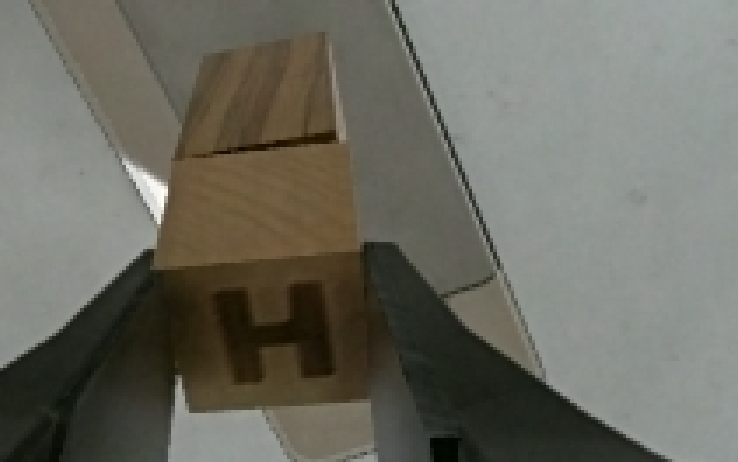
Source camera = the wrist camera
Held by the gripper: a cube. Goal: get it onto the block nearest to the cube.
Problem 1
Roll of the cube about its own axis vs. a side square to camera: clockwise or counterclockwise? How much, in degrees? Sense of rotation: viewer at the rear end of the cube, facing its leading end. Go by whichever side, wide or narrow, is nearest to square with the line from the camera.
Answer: 9° counterclockwise
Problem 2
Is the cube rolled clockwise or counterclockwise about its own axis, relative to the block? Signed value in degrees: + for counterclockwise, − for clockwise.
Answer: -4
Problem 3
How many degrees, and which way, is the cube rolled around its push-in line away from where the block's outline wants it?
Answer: 4° clockwise.
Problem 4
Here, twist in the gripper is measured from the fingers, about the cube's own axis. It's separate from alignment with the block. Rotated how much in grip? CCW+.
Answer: +6°
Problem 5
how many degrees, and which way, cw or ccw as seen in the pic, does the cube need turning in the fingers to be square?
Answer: 6° cw
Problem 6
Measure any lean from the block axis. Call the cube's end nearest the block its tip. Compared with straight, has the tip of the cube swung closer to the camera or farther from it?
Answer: closer
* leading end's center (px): x=271, y=221
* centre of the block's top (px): x=270, y=218
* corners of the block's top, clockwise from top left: x=170, y=158, x=338, y=128, x=365, y=274, x=209, y=299
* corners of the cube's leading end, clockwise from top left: x=172, y=158, x=349, y=139, x=364, y=279, x=203, y=294
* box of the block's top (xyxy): [170, 128, 365, 299]
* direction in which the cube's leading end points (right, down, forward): [0.06, -0.55, 0.83]
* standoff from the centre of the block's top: 4.2 mm
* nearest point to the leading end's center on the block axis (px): x=269, y=229
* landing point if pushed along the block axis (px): x=272, y=210
